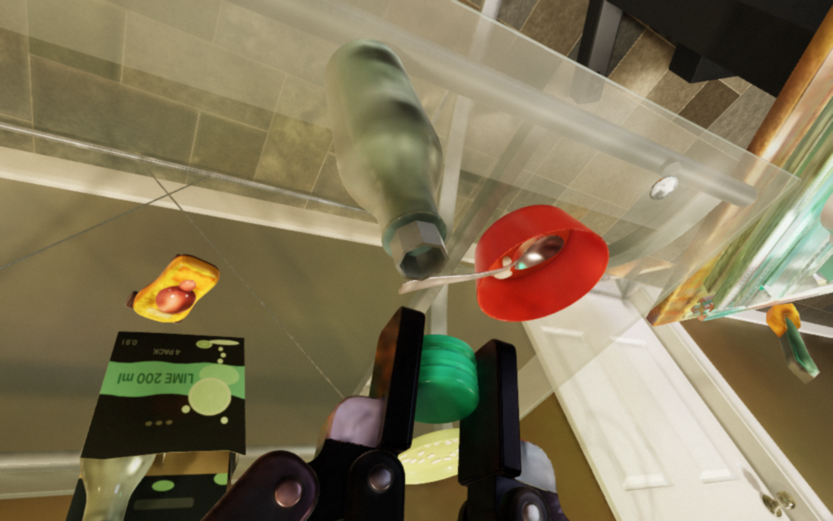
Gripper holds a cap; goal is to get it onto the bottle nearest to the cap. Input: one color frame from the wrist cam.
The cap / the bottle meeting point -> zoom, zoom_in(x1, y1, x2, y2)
zoom_in(310, 200, 560, 450)
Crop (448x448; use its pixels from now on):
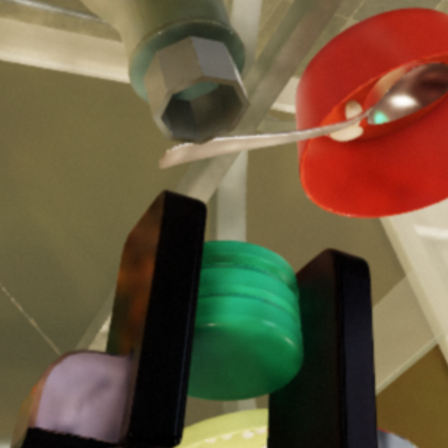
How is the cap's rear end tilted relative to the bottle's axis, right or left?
Left
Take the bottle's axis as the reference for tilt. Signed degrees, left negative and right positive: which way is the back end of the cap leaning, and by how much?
-12°
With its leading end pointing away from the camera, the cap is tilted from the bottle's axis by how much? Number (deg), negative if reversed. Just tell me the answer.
6
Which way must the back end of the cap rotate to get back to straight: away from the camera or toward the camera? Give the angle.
Away from the camera, 6°
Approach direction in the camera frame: [-0.21, -0.70, 0.68]
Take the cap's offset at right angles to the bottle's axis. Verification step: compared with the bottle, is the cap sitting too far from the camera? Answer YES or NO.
YES
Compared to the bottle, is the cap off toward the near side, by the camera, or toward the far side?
Toward the far side, 2.3 mm.
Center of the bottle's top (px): (201, 111)
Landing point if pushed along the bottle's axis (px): (178, 126)
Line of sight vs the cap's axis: 56 deg
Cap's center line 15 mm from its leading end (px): (224, 364)
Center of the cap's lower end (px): (223, 283)
